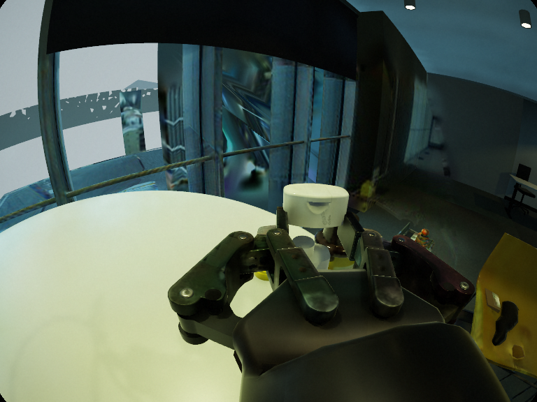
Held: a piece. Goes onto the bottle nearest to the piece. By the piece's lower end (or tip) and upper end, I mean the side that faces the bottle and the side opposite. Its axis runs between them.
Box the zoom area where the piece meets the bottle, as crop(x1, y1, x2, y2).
crop(270, 170, 370, 270)
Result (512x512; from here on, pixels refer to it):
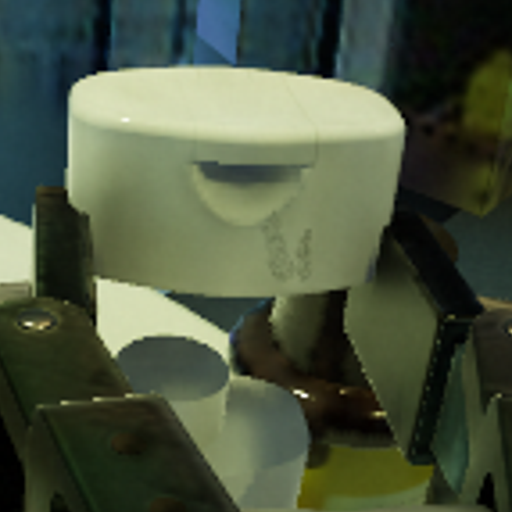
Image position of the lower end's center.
(223, 250)
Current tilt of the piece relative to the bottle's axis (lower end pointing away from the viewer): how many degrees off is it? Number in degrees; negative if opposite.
-4
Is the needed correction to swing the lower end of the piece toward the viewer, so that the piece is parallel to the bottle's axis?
No
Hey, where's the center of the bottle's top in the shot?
(171, 366)
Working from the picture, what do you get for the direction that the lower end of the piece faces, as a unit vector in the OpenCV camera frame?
[-0.02, 0.93, 0.36]
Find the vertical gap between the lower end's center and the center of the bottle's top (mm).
21
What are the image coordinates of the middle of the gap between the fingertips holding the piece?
(217, 253)
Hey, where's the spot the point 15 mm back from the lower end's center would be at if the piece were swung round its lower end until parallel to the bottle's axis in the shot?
(233, 155)
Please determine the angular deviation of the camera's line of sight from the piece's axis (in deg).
65
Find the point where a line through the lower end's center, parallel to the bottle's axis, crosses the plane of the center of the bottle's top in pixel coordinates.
(208, 370)
